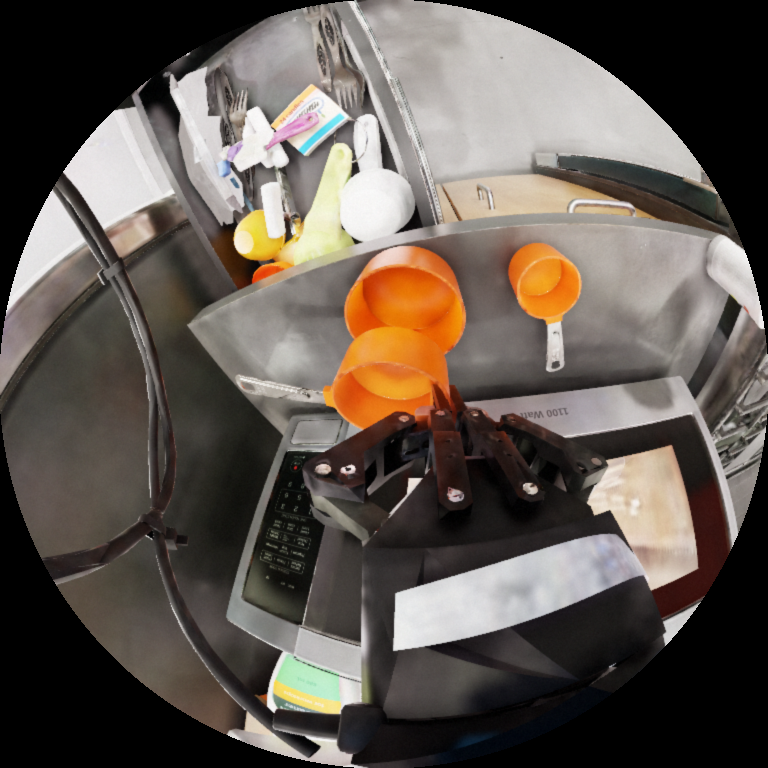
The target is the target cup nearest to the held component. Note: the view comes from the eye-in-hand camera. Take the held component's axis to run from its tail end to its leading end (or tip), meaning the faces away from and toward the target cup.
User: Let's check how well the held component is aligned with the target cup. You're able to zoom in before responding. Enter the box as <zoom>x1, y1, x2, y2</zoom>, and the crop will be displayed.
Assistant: <zoom>250, 190, 510, 450</zoom>
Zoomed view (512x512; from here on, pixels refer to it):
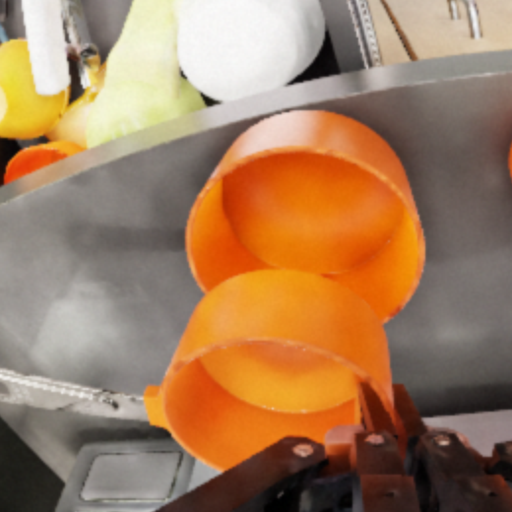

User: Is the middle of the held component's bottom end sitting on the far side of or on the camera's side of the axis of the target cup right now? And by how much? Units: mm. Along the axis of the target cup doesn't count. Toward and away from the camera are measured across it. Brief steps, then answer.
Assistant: Leading end at (287, 348), target cup at (303, 258)
Gap along the axis ≈ 28.2 mm
Pushed straight in, it lands at (295, 297)
Its miss has a component of 40.2 px away from the camera
Scale that way ≈ 2.09 px/mm
Offset = 40.2 / 2.09 = 19.2 mm
=> 19.2 mm to the far side
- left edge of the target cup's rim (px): (190, 242)
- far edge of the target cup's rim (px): (290, 340)
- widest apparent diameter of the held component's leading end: 199 px
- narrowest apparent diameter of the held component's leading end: 142 px
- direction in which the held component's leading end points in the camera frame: [0.14, -0.74, 0.66]
